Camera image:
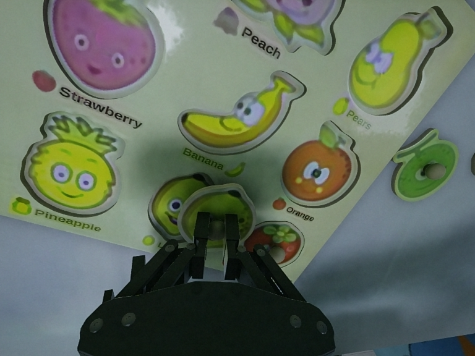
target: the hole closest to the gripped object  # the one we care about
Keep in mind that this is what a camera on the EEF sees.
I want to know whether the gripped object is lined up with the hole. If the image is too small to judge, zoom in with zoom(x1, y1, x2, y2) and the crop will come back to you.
zoom(120, 100, 370, 350)
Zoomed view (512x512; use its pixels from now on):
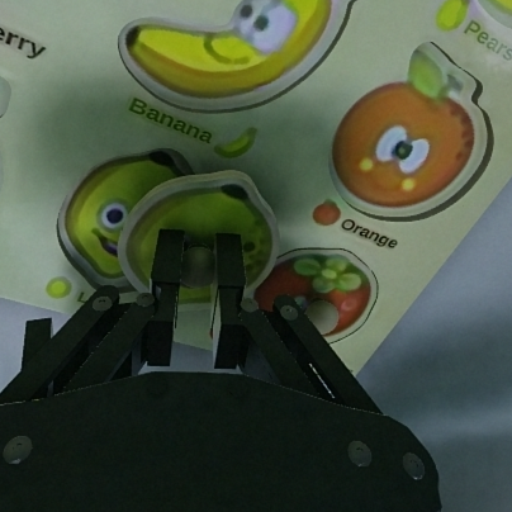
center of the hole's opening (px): x=138, y=227
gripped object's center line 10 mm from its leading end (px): x=198, y=265
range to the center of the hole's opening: 15.8 cm
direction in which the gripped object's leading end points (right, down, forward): [-0.05, -0.51, 0.86]
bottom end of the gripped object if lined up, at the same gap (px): x=137, y=247
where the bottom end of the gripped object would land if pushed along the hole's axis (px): x=196, y=223
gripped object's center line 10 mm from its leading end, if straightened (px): x=202, y=263
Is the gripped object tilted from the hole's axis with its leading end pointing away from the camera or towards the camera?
towards
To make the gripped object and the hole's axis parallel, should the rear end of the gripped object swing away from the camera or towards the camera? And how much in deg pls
5 degrees towards
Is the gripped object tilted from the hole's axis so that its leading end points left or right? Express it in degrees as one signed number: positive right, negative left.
6
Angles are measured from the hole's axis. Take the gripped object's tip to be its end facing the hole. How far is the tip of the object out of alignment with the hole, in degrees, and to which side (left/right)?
6 degrees, right
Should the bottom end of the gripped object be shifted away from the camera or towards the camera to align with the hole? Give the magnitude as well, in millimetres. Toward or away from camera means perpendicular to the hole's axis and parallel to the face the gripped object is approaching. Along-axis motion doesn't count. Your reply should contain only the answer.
0.4 mm towards
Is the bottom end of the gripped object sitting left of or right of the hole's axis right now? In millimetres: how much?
18.9 mm right
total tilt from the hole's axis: 8 degrees
